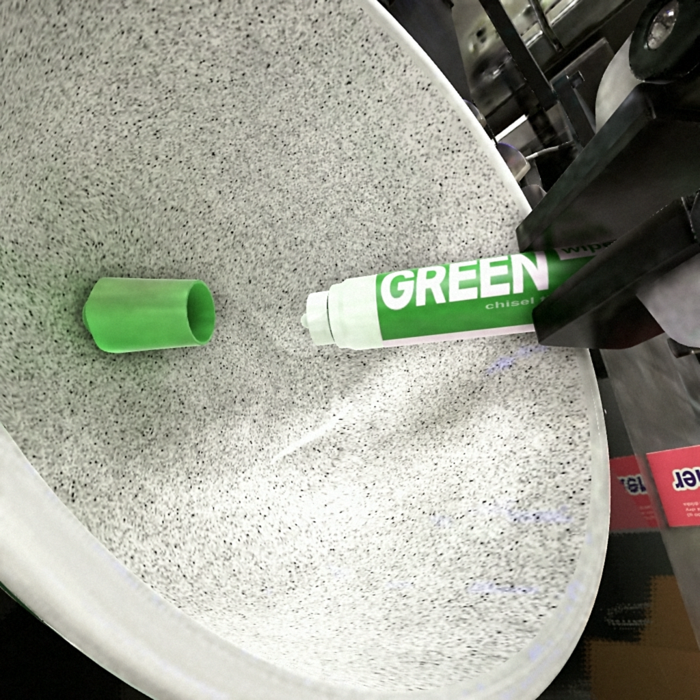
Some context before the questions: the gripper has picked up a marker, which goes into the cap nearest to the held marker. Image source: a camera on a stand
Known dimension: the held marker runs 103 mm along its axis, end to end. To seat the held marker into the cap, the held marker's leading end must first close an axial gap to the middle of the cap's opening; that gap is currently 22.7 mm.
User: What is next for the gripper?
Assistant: Tilt the marker's back end 5° toward the bottom of the picture and 6° away from the viewer, pivoting on its leading end. Shift the marker 3.0 mm toward the top of the picture and 8.0 mm toward the viewer. Then guide it straight in.
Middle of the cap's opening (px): (201, 312)
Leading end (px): (301, 321)
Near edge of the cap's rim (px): (186, 312)
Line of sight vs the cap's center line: 64°
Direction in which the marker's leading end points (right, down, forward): [-0.97, 0.11, 0.21]
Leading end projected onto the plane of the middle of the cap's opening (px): (216, 324)
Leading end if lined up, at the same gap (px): (293, 309)
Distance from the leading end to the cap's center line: 8.5 mm
